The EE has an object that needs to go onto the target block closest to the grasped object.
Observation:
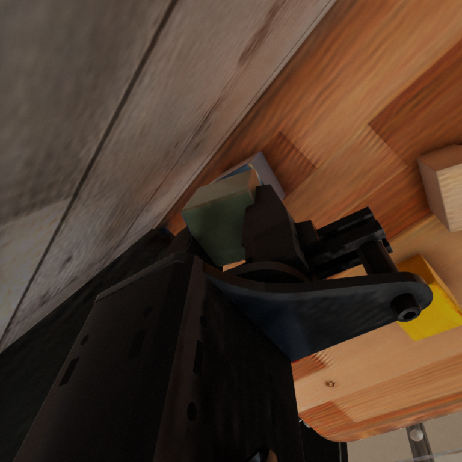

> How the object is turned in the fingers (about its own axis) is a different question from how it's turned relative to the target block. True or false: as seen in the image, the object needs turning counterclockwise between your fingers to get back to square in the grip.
True
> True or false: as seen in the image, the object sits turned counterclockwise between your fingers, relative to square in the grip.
False
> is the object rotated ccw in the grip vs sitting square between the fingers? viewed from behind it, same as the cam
no
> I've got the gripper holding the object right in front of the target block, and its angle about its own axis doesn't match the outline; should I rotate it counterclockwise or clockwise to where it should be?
Rotate it 11° counterclockwise.
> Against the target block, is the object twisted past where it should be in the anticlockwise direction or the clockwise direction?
clockwise
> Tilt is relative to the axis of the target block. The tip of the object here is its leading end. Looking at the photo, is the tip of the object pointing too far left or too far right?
It's pointing too far left.
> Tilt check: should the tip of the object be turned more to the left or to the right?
right
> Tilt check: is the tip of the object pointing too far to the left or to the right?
left
